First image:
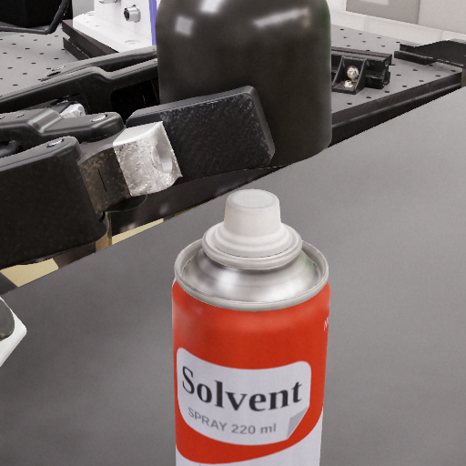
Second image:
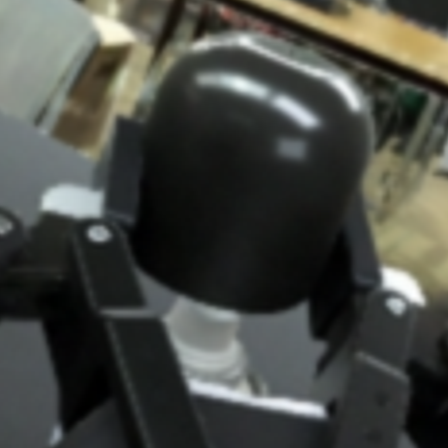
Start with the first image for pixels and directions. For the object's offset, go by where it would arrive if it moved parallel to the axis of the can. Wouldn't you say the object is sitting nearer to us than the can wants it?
No

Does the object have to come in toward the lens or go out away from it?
in

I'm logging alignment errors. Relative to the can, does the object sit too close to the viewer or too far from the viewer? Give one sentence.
It sits too far from the viewer.

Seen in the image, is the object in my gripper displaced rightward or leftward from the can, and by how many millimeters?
Leftward, 2.1 mm

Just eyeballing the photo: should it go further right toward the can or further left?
It should go further right.

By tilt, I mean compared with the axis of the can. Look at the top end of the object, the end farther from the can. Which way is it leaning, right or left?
Left

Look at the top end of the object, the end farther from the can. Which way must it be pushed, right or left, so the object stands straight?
Right
